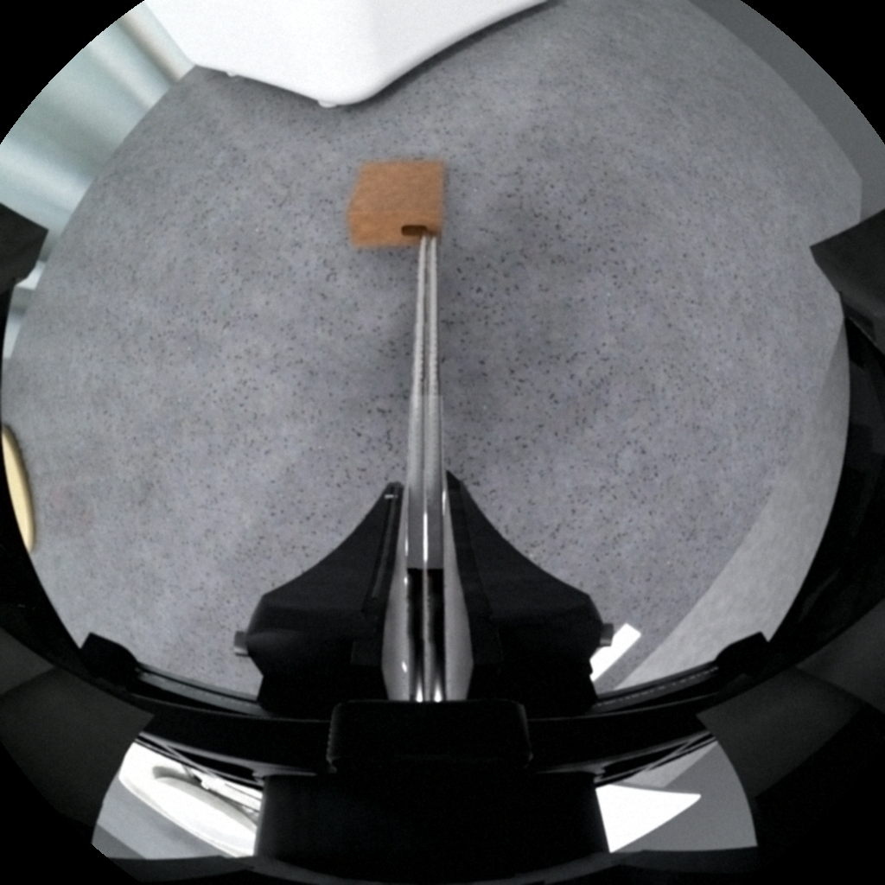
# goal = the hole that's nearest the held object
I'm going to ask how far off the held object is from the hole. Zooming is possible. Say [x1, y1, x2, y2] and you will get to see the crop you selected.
[380, 190, 490, 300]
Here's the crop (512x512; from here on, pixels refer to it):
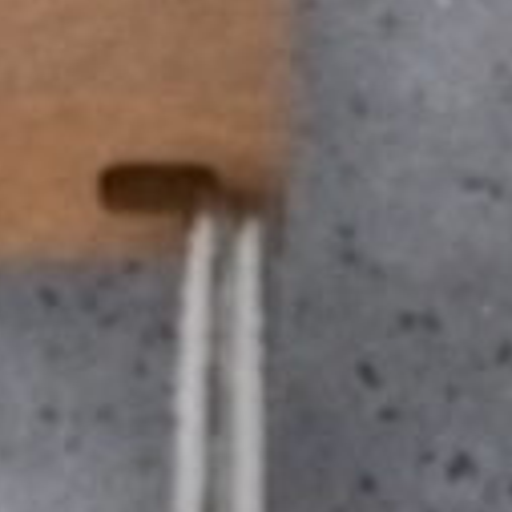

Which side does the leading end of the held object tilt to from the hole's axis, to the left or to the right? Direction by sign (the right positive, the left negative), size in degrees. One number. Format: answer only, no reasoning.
-1

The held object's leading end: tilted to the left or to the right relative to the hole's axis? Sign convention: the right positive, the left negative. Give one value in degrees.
-1

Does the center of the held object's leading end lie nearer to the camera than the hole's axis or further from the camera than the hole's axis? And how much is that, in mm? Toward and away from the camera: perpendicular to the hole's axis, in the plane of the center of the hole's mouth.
nearer, 0.7 mm

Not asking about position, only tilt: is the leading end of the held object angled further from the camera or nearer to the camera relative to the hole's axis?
nearer

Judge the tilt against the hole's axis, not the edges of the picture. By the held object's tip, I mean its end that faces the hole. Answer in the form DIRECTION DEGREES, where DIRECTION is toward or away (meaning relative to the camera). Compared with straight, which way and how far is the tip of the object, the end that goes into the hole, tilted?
toward 9
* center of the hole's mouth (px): (159, 189)
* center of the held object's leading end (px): (229, 198)
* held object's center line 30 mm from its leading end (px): (222, 447)
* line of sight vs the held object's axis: 47°
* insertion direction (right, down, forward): [0.01, -0.95, 0.32]
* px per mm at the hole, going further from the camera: 7.8
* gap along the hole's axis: 1.6 mm
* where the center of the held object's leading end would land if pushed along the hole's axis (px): (229, 188)
